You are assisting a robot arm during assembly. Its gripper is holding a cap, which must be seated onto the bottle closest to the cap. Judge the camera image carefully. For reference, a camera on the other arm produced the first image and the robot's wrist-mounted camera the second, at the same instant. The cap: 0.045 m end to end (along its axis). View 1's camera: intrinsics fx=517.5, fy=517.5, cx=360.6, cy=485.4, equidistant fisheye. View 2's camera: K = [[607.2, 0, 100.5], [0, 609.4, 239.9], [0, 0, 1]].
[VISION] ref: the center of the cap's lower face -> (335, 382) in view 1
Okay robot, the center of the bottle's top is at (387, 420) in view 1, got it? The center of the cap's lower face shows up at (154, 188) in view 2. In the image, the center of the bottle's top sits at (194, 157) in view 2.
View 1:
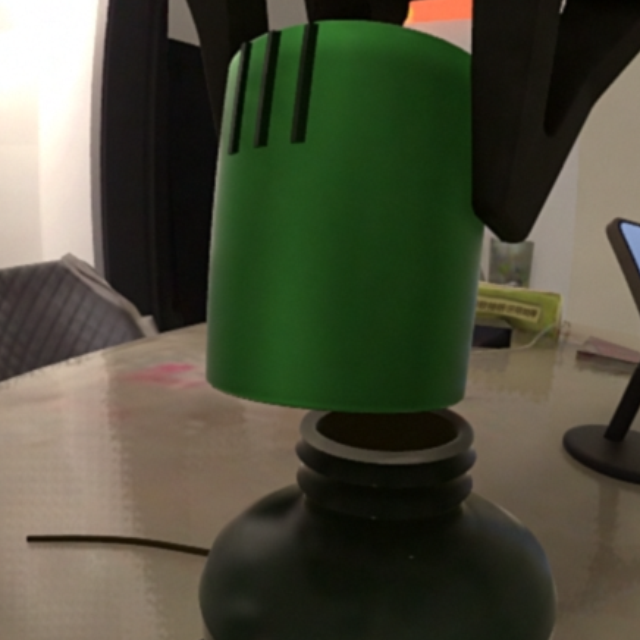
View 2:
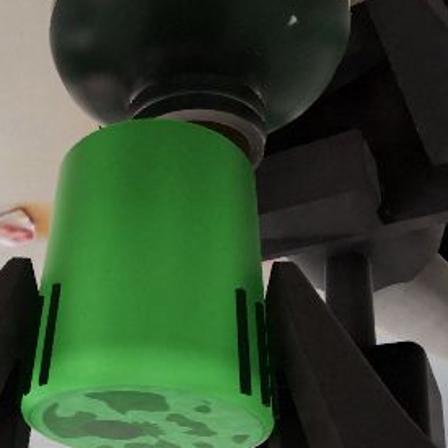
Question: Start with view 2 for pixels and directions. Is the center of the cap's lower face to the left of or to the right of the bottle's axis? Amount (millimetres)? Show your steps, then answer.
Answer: Leading end at (154, 188), bottle at (194, 157)
Gap along the axis ≈ 5.0 mm
Pushed straight on, it lands at (155, 166)
Its miss has a component of 38.9 px to the left
Scale that way ≈ 5.34 px/mm
Offset = 38.9 / 5.34 = 7.3 mm
=> 7.3 mm left
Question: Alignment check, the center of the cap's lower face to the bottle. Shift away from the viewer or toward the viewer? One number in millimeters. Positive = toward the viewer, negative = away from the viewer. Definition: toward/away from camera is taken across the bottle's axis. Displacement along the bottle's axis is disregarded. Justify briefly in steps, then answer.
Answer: View 2: leading end at (154, 188), bottle at (194, 157)
View 1: leading end at (335, 382), bottle at (387, 420)
Let g be the gap along the axis, d the offset away from view 2's camera, and s the offset to the right in view 2
s ≈ -7.3 mm
In view 2 it looks 5.4 mm out along the axis: 0.81 g + 0.58 d + 0.02 s = 5.4
In view 1 it looks 5.1 mm out along the axis: 0.94 g - 0.3 d - 0.16 s = 5.1
Solving: g = 5.0 mm, d = 2.6 mm
=> 2.6
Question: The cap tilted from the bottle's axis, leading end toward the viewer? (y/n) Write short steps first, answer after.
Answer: If it were straight, the cap would be seen about 57° from end-on
It's seen about 51° from end-on
Its tail end leans 57 - 51 = 6° toward the viewer, so its leading end points away from the viewer
=> No
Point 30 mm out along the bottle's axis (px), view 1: (396, 205)
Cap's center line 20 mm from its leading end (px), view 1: (346, 242)
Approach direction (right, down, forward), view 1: [-0.03, 0.89, 0.46]
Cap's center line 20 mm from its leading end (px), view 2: (150, 280)
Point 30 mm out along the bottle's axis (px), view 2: (194, 309)
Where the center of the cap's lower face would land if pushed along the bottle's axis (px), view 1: (335, 415)
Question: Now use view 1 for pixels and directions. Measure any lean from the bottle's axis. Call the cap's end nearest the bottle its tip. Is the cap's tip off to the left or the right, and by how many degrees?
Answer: The left, 3°
